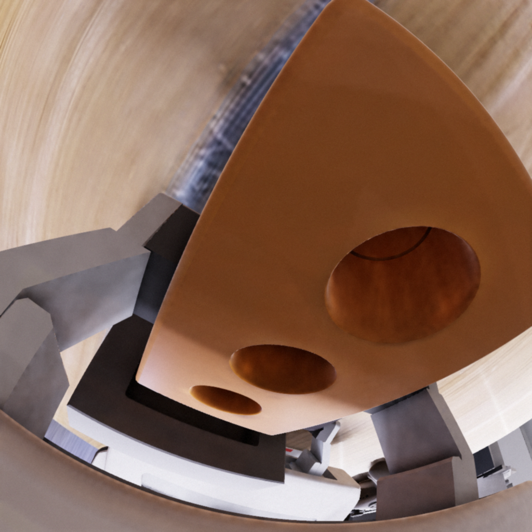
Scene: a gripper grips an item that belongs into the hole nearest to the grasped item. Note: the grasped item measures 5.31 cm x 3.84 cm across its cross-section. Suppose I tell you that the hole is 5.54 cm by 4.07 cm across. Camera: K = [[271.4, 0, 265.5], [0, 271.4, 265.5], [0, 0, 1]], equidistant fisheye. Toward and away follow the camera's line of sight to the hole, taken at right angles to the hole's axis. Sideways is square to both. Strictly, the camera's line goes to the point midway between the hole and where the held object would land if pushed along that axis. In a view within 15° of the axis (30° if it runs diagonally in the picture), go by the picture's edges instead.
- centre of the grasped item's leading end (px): (220, 367)
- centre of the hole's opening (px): (205, 382)
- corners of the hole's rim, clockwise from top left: (160, 318), (265, 369), (258, 447), (123, 395)
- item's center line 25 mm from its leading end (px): (251, 342)
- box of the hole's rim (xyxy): [123, 318, 265, 447]
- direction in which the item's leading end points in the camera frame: [-0.49, 0.59, 0.64]
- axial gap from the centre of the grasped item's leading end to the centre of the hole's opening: 0.0148 m
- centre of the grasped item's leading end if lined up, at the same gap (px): (220, 367)
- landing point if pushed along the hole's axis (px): (205, 383)
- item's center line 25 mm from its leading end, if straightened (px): (256, 331)

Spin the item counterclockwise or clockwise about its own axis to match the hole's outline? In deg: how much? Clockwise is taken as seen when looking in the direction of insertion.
1° counterclockwise

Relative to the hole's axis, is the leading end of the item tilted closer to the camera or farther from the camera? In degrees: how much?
11° farther

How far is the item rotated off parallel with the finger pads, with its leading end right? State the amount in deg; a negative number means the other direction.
0

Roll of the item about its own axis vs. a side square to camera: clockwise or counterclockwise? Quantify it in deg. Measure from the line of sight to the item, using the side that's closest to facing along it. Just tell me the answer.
29° counterclockwise
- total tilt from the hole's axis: 12°
